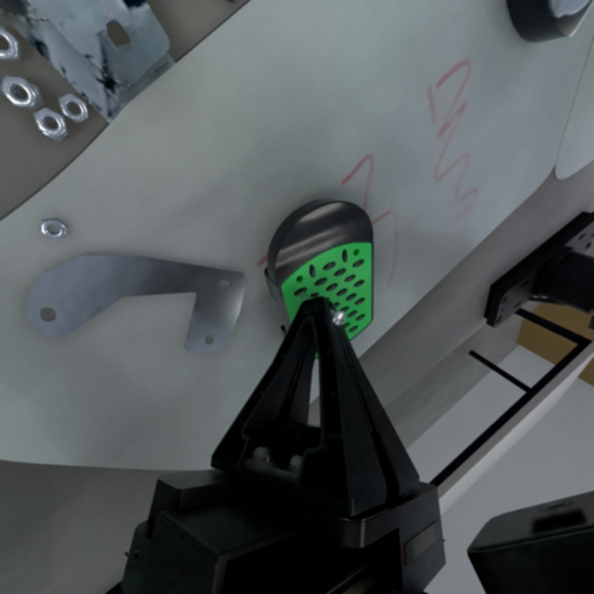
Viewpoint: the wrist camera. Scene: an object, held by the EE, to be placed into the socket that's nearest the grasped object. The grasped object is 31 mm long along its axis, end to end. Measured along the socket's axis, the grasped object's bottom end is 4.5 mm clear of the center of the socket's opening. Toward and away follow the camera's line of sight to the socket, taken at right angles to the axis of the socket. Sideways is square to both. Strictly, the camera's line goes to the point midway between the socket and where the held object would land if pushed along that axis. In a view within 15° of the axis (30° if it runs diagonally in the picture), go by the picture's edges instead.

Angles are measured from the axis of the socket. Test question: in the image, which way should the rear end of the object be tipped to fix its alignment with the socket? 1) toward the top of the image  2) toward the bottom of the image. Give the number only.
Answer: 2
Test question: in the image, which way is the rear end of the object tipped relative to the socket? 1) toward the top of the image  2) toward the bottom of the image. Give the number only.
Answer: 1
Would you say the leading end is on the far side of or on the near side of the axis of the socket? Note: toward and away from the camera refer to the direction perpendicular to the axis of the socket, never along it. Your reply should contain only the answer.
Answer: Far side
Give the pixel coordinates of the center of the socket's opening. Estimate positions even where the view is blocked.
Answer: (299, 279)
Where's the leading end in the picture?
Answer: (302, 295)
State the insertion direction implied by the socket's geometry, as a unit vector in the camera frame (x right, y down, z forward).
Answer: [-0.48, -0.48, 0.74]
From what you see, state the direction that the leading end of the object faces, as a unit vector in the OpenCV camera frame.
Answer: [-0.55, -0.37, 0.74]
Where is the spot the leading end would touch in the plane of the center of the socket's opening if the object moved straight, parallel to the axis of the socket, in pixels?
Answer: (298, 291)
